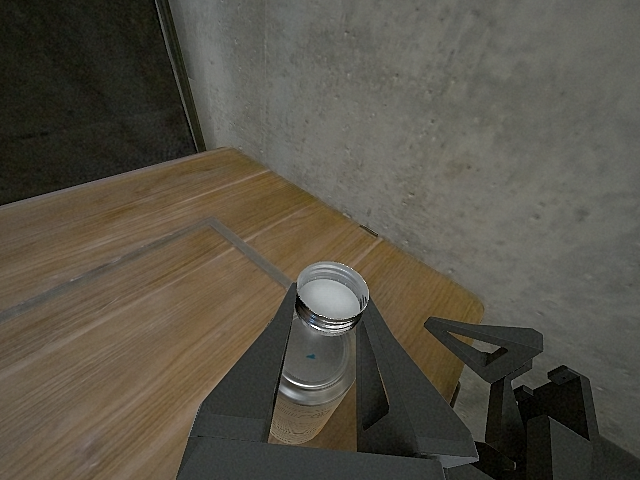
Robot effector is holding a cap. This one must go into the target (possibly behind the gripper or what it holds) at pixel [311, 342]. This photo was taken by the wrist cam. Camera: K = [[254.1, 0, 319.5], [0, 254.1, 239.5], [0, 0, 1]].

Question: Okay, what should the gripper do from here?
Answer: Tilt the cap's rear end 5° toward the viewer, pivoting on its leading end. Move the cap 3.1 mm to the left and 7.8 mm toward the viewer. Then push it straight in.
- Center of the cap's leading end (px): [327, 306]
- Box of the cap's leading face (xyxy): [294, 281, 359, 337]
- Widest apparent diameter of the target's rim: 72 px
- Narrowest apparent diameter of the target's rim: 69 px
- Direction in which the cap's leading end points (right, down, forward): [-0.16, 0.77, 0.62]
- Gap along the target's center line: 31.4 mm
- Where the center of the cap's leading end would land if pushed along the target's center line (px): [319, 332]
